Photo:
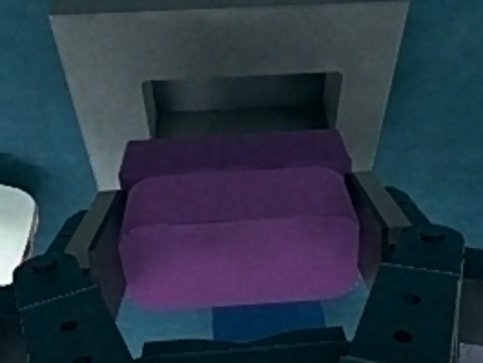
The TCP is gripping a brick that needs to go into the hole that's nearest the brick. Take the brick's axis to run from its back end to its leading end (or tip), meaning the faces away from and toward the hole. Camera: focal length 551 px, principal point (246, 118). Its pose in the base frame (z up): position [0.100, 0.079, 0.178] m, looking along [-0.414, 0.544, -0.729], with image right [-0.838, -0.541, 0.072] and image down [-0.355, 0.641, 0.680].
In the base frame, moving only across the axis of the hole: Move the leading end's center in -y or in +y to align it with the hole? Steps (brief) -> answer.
Move right ≈ 4.4 mm, along [-0.81, -0.59, 0.00]
Move away from the camera ≈ 0.7 mm, along [-0.59, 0.81, 0.00]
y: 4.4 × -0.59 + 0.7 × 0.81 = -2.0 mm
Final answer: -y
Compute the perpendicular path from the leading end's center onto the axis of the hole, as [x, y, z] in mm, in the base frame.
[-3.9, -2.0, 0.0]
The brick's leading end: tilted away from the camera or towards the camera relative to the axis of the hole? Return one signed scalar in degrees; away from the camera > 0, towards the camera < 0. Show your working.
Leading end at (235, 178)
30 mm back along its center line: (240, 242)
If it were straight, that would be at (242, 260)
The difference has a component of 15.2 px towards the camera
At about 2.08 px/mm, that's 15.2 / 2.08 = 7.3 mm
Its back end leans asin(7.3 / 30) = 14° that way, so its leading end points away from the camera
Final answer: 14
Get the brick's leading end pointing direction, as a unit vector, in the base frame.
[-0.14, 0.20, -0.97]
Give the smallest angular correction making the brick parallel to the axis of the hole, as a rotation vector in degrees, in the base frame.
[-12, -8, 0]
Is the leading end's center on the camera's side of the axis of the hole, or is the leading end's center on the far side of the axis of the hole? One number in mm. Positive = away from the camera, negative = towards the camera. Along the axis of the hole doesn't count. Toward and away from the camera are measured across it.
-0.7
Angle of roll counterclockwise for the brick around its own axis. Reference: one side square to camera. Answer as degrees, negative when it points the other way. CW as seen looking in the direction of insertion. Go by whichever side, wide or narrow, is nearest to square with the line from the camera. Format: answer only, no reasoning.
-1
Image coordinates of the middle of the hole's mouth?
(243, 114)
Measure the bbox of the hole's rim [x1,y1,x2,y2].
[140, 71, 343, 153]
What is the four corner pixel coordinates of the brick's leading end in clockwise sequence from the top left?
(124, 140), (341, 127), (336, 212), (138, 224)
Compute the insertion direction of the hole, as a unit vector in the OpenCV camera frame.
[-0.07, -0.68, 0.73]
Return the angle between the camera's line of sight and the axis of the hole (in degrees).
43°
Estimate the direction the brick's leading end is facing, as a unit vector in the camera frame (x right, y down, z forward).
[-0.06, -0.48, 0.87]
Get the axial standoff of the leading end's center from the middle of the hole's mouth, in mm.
29.8 mm
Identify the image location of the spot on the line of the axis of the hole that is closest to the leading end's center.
(249, 178)
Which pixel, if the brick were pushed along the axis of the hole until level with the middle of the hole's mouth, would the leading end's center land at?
(231, 114)
